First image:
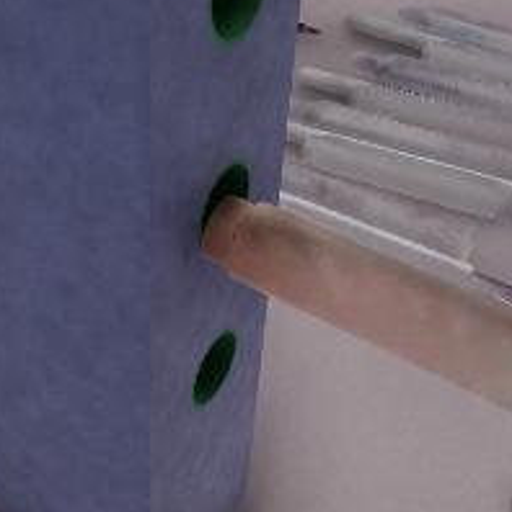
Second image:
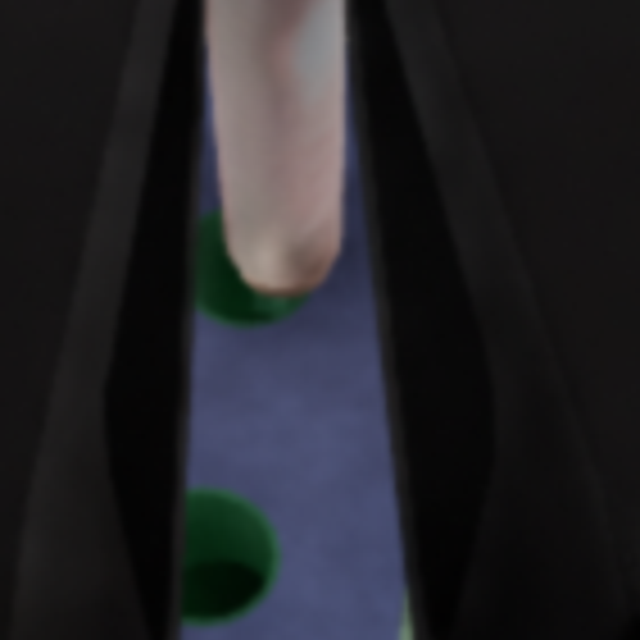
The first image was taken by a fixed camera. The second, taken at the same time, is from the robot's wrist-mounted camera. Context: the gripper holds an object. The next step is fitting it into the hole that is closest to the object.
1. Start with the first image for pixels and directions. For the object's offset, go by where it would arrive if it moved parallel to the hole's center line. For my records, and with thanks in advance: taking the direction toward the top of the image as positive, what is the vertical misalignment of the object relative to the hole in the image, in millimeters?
-2.7 mm
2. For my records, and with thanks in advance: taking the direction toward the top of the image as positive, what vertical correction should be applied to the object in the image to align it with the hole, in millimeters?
+2.7 mm
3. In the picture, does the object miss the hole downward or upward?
It misses downward in the picture.
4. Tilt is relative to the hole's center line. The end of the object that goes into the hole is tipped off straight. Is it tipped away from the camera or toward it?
toward
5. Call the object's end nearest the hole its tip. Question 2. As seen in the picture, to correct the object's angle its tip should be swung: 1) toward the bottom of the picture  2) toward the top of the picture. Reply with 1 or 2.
1
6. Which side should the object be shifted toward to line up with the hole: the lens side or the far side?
the far side
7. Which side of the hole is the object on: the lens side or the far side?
the lens side
